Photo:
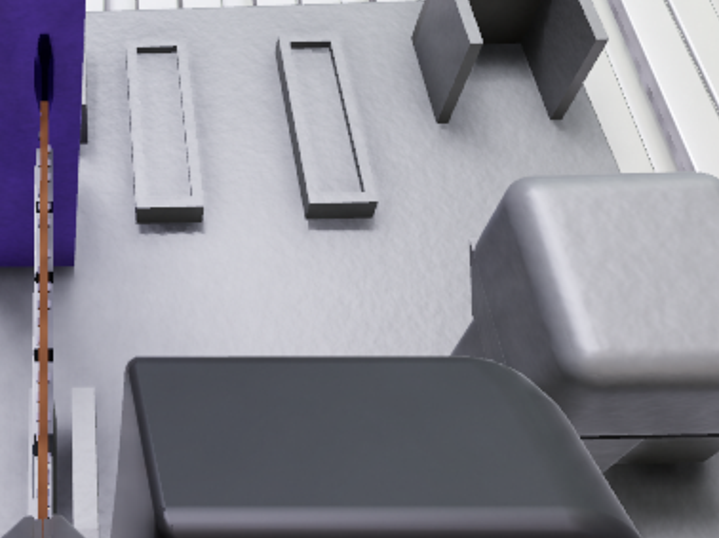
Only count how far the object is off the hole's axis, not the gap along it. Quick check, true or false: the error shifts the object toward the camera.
False
